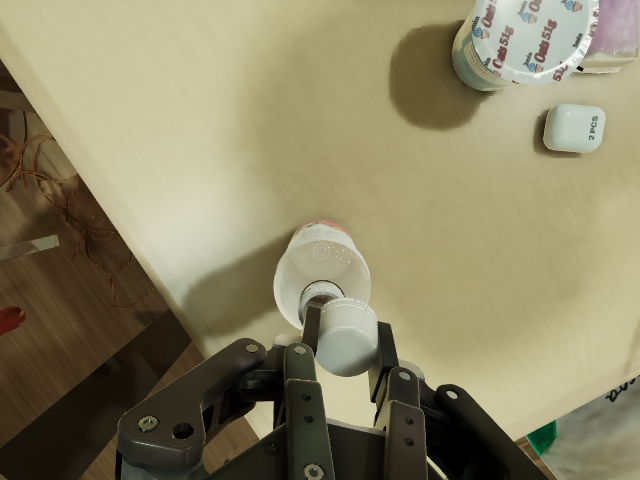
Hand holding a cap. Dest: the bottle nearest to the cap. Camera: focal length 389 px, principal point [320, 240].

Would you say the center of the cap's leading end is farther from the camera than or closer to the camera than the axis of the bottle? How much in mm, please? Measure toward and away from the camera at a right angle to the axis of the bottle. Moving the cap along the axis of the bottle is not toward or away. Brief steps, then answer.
Leading end at [346, 323], bottle at [322, 314]
Gap along the axis ≈ 4.9 mm
Pushed straight on, it lands at [345, 320]
Its miss has a component of 8.5 px farther from the camera
Scale that way ≈ 1.81 px/mm
Offset = 8.5 / 1.81 = 4.7 mm
Answer: Farther, 4.7 mm
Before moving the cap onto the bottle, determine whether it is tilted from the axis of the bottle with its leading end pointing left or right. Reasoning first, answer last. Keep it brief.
Leading end at [346, 323]
20 mm back along its center line: [345, 348]
If it were straight, that would be at [349, 338]
The difference has a component of 4.5 px left
At about 2.13 px/mm, that's 4.5 / 2.13 = 2.1 mm
Its tail end leans asin(2.1 / 20) = 6° that way, so its leading end points right
Answer: Right
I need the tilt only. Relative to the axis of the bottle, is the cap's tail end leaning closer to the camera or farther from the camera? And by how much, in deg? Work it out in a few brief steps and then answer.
If it were straight, the cap would be seen about 21° from end-on
It's seen about 36° from end-on
Its tail end leans 36 - 21 = 15° farther from the camera, so its leading end points closer to the camera
Answer: Farther, 15°
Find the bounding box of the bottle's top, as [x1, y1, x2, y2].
[299, 291, 346, 336]
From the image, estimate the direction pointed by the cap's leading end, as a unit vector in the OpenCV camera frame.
[0.08, -0.40, 0.91]
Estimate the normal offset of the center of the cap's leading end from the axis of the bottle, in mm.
12.6 mm
